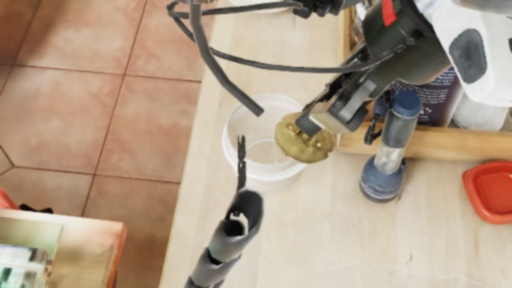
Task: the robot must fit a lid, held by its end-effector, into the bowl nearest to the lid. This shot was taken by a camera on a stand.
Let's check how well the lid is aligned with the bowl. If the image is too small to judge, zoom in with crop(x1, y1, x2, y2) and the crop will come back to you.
crop(180, 20, 420, 260)
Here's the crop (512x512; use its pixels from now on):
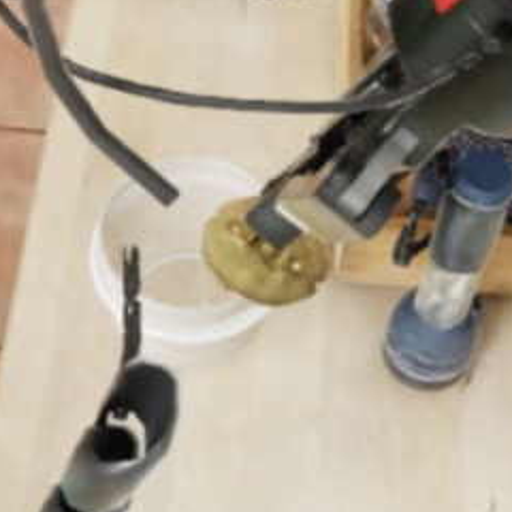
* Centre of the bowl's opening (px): (191, 230)
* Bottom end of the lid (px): (265, 251)
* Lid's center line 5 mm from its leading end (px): (268, 245)
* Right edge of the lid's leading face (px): (329, 261)
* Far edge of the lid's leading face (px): (267, 199)
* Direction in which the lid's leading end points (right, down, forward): [-0.16, 0.55, 0.82]
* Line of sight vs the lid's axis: 37.1 deg
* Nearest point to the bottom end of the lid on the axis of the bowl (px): (191, 223)
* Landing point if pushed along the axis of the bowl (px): (265, 258)

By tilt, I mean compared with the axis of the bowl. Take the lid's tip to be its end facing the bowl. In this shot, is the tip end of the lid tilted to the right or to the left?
It's tilted to the left.

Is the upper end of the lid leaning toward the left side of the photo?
No

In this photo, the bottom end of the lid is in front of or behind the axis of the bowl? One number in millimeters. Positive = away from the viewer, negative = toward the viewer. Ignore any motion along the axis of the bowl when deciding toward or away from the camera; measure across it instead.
-12.4
